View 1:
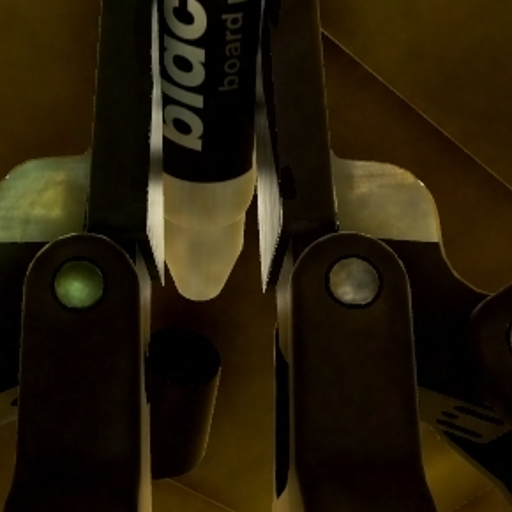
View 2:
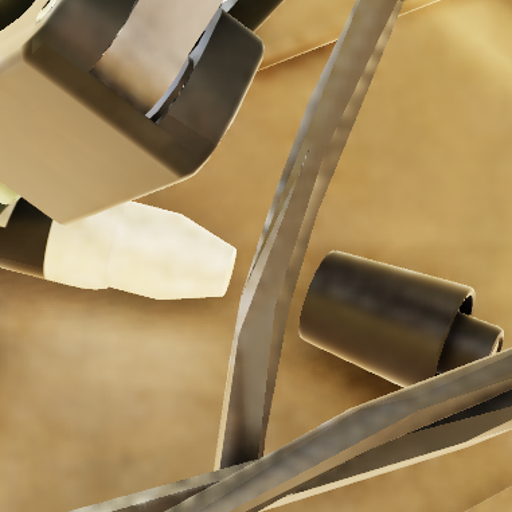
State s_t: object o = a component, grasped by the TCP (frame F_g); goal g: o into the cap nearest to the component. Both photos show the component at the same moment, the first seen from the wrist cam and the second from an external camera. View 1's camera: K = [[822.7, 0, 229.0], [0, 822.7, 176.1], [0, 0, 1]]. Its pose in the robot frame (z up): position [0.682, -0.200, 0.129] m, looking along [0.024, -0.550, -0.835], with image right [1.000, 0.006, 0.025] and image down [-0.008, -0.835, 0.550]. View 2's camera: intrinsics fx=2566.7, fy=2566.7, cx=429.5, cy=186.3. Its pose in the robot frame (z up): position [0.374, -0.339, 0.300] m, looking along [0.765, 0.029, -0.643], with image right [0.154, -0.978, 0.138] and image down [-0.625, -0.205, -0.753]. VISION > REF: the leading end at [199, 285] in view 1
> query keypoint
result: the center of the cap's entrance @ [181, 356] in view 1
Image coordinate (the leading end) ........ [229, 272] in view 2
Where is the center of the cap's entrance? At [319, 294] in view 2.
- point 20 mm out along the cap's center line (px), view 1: [203, 275]
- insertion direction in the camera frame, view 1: [-0.22, 0.82, 0.53]
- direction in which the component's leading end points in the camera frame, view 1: [-0.05, 0.82, 0.57]
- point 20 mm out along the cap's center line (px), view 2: [206, 253]
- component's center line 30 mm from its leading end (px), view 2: [52, 226]
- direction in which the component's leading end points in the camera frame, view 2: [0.97, 0.25, -0.04]
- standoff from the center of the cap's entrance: 16 mm
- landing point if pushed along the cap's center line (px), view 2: [317, 305]
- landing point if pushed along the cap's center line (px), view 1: [182, 347]
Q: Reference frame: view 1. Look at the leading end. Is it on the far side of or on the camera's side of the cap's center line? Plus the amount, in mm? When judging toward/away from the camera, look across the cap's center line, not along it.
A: far side, 2 mm
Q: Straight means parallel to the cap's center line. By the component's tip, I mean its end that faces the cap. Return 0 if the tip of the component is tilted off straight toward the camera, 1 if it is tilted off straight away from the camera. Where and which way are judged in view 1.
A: 1
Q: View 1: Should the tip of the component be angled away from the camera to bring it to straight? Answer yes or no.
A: no
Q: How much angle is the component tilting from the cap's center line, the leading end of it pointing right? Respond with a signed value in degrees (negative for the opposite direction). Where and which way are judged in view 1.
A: 10
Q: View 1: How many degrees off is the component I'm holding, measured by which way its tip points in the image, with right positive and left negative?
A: 10°
